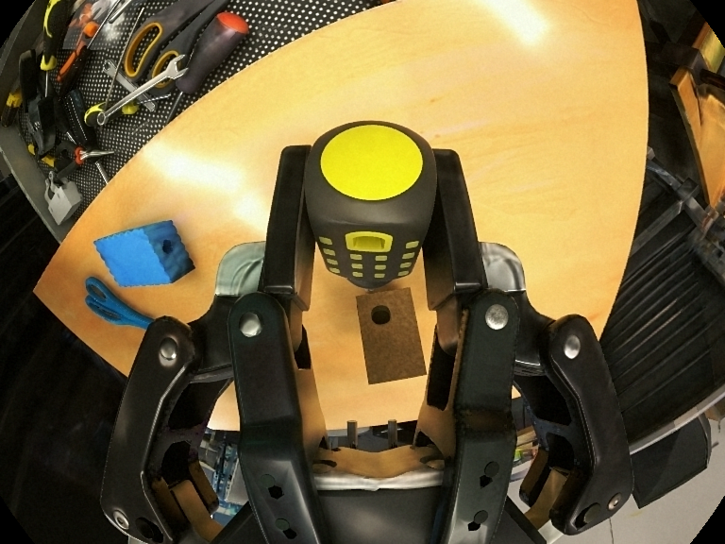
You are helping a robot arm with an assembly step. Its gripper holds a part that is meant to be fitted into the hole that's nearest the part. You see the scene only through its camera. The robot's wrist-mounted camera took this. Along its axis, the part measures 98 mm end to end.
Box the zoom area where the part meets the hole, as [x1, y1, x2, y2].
[320, 250, 420, 350]
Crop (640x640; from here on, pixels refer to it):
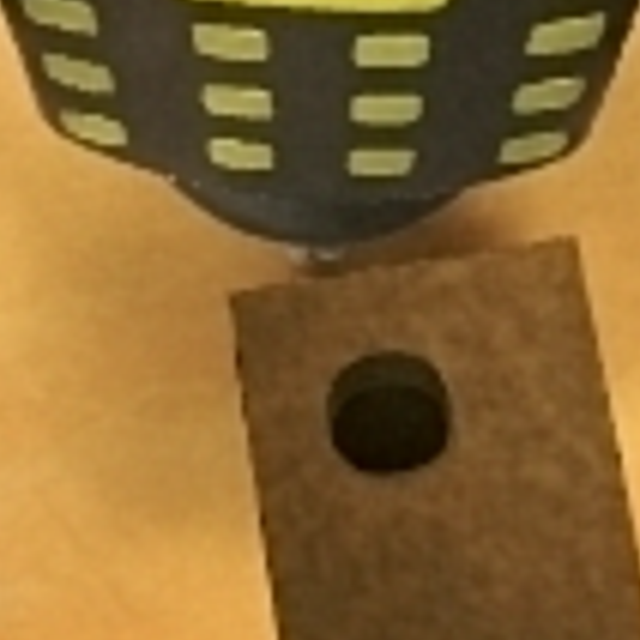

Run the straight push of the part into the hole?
No. Tilt the part's rear end 4 degrees left, pivoting on its leading end. Move the part 5.5 mm right and 7.5 mm down in the image. Then slide it straight in.

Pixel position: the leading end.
(315, 248)

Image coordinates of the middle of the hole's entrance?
(389, 413)

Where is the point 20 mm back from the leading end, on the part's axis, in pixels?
(317, 167)

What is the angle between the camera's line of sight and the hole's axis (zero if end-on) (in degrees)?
13

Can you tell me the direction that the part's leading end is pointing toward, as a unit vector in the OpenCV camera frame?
[0.01, 0.33, 0.94]

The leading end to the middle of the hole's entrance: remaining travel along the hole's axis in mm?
Can't tell exactly when looking along the axis: probably 15 to 33 mm. A side view would settle it.

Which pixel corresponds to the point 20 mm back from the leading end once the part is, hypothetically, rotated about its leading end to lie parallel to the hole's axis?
(300, 159)

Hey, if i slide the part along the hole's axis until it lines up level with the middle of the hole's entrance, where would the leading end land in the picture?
(329, 336)
